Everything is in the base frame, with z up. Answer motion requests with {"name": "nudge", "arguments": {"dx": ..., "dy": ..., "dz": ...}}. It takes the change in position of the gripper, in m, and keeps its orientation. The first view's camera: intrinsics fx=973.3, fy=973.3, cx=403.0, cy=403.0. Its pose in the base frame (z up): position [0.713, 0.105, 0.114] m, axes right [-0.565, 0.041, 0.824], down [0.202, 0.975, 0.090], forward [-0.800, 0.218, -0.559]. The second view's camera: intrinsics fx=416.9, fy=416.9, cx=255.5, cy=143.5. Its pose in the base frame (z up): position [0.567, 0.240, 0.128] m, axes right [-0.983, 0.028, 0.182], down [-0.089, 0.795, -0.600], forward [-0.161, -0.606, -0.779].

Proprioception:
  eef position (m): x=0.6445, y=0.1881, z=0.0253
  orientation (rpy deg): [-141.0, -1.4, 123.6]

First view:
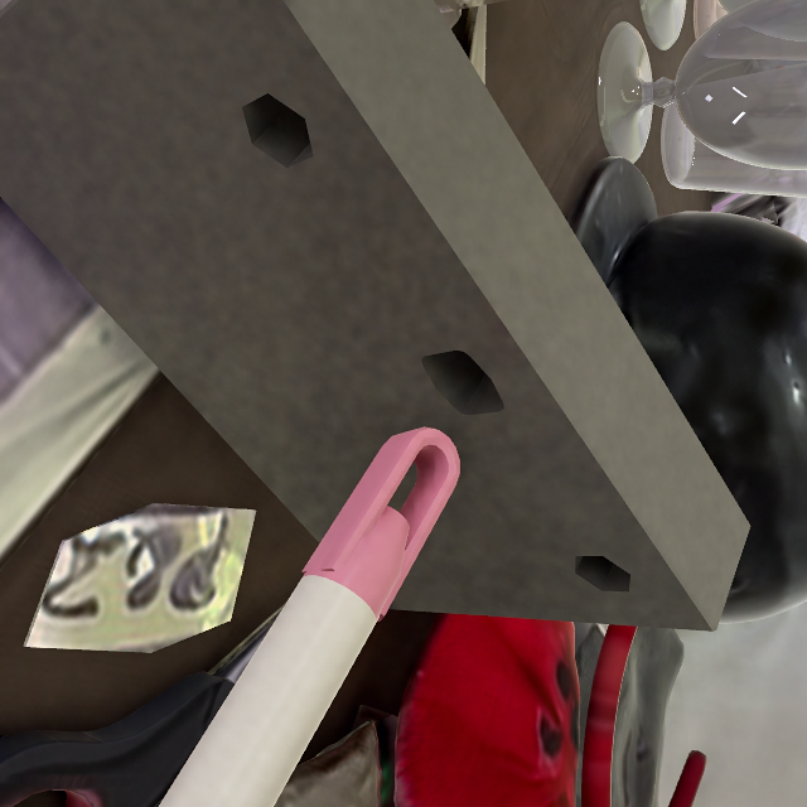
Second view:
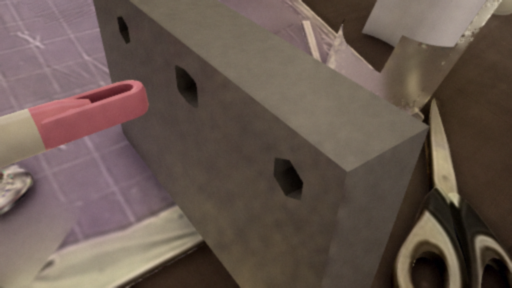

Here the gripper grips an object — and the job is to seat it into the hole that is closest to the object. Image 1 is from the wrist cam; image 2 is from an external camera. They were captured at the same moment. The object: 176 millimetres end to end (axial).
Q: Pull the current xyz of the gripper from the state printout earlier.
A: x=0.6445, y=0.1881, z=0.0253
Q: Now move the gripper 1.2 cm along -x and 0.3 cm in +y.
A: {"name": "nudge", "arguments": {"dx": -0.0120, "dy": 0.0030, "dz": 0.0000}}
